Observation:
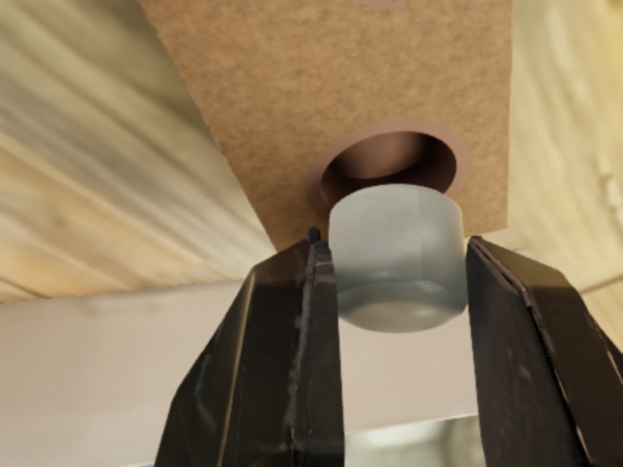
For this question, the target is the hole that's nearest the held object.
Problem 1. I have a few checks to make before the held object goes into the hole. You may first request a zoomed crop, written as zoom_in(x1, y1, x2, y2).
zoom_in(250, 30, 570, 350)
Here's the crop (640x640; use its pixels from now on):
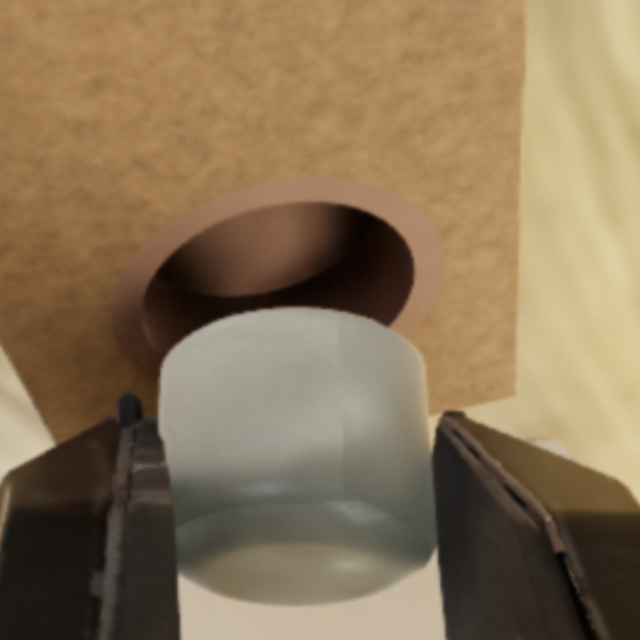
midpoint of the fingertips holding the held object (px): (286,435)
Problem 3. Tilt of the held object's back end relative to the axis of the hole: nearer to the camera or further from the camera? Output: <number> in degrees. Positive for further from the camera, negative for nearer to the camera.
6
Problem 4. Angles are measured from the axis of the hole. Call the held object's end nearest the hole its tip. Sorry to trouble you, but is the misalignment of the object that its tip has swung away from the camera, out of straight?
No
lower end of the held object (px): (291,373)
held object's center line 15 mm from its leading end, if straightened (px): (328,528)
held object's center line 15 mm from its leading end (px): (293,541)
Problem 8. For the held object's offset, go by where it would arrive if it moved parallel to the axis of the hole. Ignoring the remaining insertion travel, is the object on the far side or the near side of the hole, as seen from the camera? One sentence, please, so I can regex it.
It is on the far side.
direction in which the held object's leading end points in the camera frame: [0.05, -0.89, 0.46]
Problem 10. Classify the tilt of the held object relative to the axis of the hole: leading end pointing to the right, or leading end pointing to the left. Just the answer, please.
right
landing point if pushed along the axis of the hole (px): (276,313)
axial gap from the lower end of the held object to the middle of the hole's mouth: 6.5 mm
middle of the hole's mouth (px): (277,300)
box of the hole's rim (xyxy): [141, 201, 414, 383]
